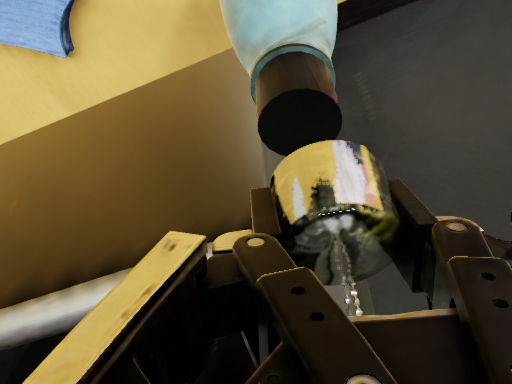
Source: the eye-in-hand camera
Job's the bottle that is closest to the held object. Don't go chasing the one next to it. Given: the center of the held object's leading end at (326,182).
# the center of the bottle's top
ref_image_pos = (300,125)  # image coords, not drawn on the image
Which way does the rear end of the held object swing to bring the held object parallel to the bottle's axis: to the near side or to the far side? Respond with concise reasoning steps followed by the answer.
Leading end at (326,182)
30 mm back along its center line: (340,253)
If it were straight, that would be at (341,250)
The difference has a component of 2.4 px to the far side
At about 2.07 px/mm, that's 2.4 / 2.07 = 1.2 mm
Its rear end leans asin(1.2 / 30) = 2° that way, so its leading end points to the near side
Answer: near side
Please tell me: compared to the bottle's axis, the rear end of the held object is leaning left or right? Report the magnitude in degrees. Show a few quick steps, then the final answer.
Leading end at (326,182)
30 mm back along its center line: (340,253)
If it were straight, that would be at (341,250)
The difference has a component of 1.0 px left
At about 3.36 px/mm, that's 1.0 / 3.36 = 0.3 mm
Its rear end leans asin(0.3 / 30) = 1° that way, so its leading end points right
Answer: 1 degree left
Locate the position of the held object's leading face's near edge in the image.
(319,140)
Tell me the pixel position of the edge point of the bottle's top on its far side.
(306,157)
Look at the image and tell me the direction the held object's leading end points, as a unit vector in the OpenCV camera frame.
[-0.04, -0.72, 0.69]
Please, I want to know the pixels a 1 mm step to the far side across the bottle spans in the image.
2.0
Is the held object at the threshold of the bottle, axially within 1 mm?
no
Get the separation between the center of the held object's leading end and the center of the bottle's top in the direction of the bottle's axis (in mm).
35.2
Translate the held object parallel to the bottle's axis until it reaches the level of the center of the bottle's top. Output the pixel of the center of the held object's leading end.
(313,121)
